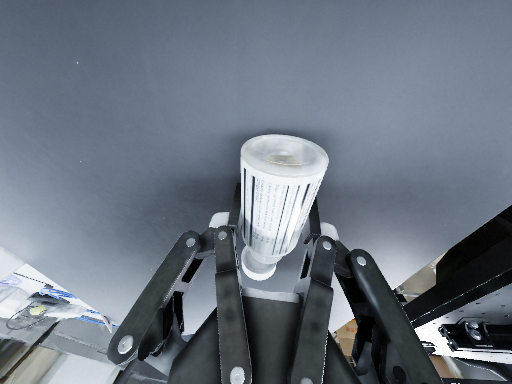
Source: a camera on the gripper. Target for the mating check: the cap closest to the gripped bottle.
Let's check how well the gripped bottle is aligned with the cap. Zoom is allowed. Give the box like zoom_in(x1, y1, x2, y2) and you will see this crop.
zoom_in(150, 130, 340, 320)
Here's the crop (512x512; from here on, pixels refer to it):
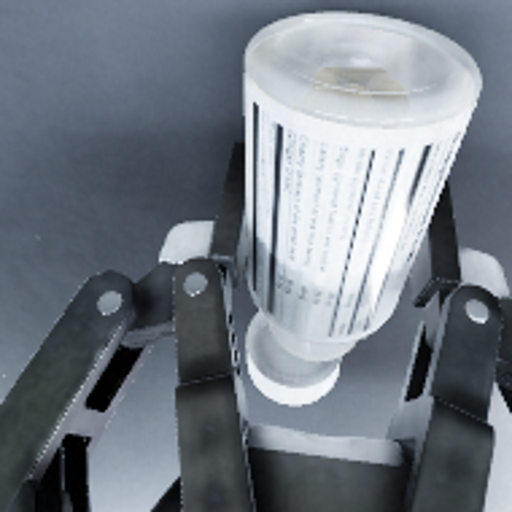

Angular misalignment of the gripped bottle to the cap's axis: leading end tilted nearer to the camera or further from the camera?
Further

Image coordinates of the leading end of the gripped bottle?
(314,314)

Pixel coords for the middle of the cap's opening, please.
(295,338)

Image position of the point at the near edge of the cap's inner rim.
(288,381)

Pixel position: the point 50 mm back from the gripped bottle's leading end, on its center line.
(331,223)

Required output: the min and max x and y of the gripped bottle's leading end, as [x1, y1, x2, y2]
[268, 276, 361, 361]

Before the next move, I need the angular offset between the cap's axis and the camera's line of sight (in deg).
32°

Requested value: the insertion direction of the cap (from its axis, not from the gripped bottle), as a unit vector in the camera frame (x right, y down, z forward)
[-0.06, 0.81, 0.58]

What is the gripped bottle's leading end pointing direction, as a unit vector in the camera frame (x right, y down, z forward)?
[-0.05, 0.77, 0.63]

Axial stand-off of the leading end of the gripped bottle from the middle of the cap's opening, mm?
22 mm

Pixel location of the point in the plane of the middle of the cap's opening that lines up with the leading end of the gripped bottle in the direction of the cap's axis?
(309,347)
